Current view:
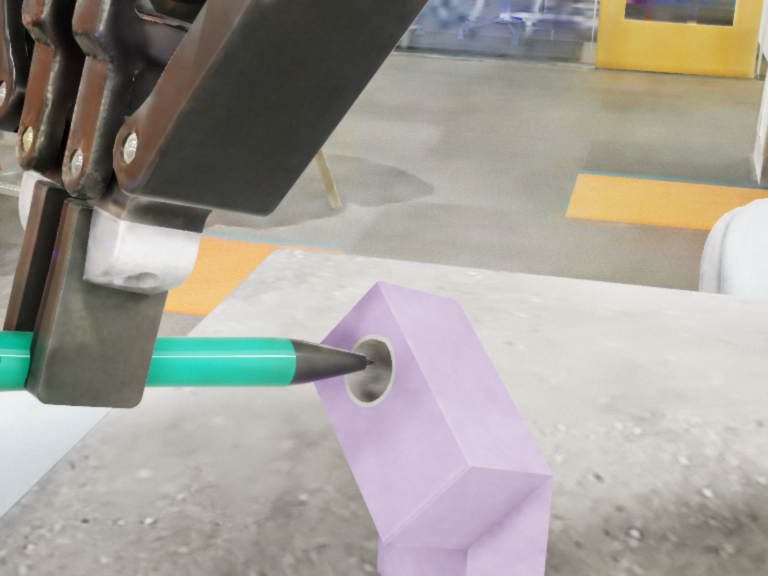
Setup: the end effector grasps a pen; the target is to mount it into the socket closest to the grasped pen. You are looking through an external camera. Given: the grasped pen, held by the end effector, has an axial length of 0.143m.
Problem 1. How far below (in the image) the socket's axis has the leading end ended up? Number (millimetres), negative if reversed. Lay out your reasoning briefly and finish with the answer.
Leading end at (372, 362), socket at (369, 369)
Gap along the axis ≈ 1.7 mm
Pushed straight in, it lands at (377, 363)
Its miss has a component of 7.9 px up in the image
Scale that way ≈ 4.37 px/mm
Offset = 7.9 / 4.37 = 1.8 mm
=> -1.8
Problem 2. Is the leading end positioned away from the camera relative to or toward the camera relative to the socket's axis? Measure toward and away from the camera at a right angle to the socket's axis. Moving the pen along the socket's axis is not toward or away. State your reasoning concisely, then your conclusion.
Leading end at (372, 362), socket at (369, 369)
Gap along the axis ≈ 1.7 mm
Pushed straight in, it lands at (377, 363)
Its miss has a component of 6.4 px toward the camera
Scale that way ≈ 3.03 px/mm
Offset = 6.4 / 3.03 = 2.1 mm
=> Toward
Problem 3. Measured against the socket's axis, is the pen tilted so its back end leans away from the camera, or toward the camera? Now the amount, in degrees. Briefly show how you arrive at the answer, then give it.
If it were straight, the pen would be seen about 46° from end-on
It's seen about 53° from end-on
Its back end leans 53 - 46 = 7° away from the camera, so its leading end points toward the camera
=> Away, 7°
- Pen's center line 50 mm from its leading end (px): (174, 361)
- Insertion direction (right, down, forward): [0.70, 0.17, 0.69]
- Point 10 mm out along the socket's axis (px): (338, 364)
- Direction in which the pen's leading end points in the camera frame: [0.80, 0.04, 0.60]
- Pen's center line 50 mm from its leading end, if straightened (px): (194, 329)
